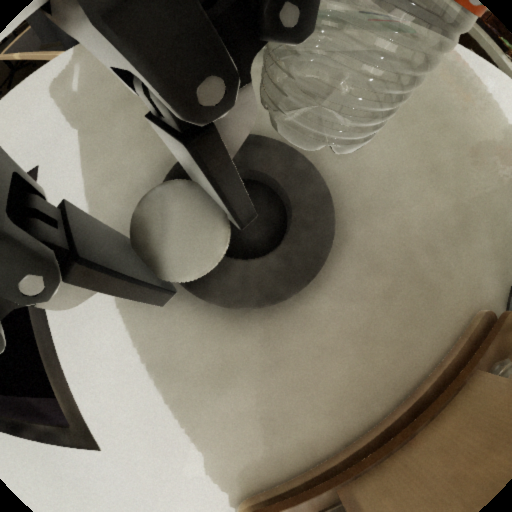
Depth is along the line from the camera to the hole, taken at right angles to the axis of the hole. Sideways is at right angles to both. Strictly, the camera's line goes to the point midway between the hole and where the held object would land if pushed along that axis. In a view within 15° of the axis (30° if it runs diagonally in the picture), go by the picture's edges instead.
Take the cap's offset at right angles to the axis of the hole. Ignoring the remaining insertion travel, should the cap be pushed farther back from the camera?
Yes.
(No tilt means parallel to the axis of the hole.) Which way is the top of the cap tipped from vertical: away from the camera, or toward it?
toward
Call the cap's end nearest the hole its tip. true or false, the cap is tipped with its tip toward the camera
false
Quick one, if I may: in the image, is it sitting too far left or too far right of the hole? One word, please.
left
